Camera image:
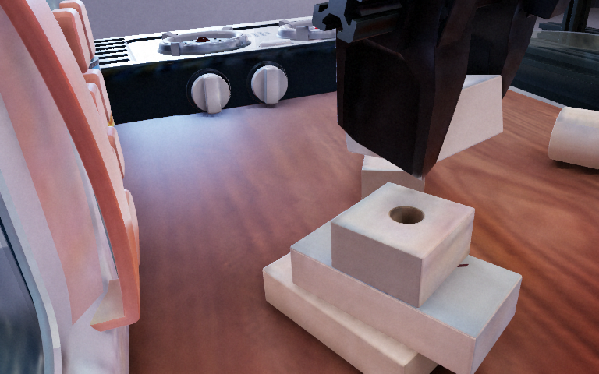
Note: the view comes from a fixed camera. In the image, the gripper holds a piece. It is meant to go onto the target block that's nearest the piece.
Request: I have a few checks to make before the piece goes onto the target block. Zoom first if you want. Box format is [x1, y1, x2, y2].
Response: [250, 50, 550, 350]
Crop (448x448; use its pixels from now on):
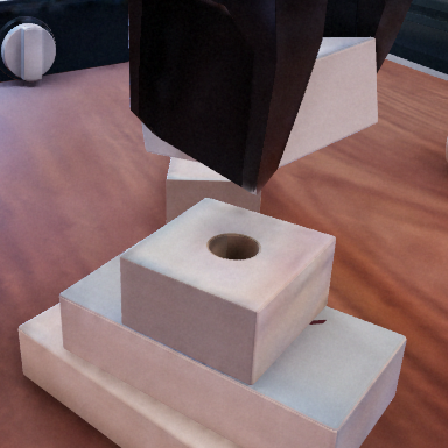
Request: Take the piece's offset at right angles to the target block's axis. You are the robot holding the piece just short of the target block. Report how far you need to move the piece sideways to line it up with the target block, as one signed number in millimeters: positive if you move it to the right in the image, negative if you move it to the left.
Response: -4 mm
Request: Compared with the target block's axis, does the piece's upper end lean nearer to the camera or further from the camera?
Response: further
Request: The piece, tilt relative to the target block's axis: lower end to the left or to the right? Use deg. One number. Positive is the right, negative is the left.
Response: 9
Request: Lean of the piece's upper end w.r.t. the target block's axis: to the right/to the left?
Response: left
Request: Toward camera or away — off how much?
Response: 9 mm away from the camera.
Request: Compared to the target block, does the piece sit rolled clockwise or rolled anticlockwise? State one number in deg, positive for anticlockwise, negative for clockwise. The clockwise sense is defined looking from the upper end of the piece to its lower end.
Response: -13
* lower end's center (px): (257, 138)
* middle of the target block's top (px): (228, 245)
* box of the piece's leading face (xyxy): [144, 110, 379, 176]
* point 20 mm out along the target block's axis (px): (234, 147)
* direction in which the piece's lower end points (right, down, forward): [0.18, 0.92, 0.34]
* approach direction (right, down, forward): [0.06, 0.89, 0.46]
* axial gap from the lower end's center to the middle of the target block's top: 18 mm
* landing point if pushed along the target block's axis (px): (251, 223)
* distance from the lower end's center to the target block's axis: 10 mm
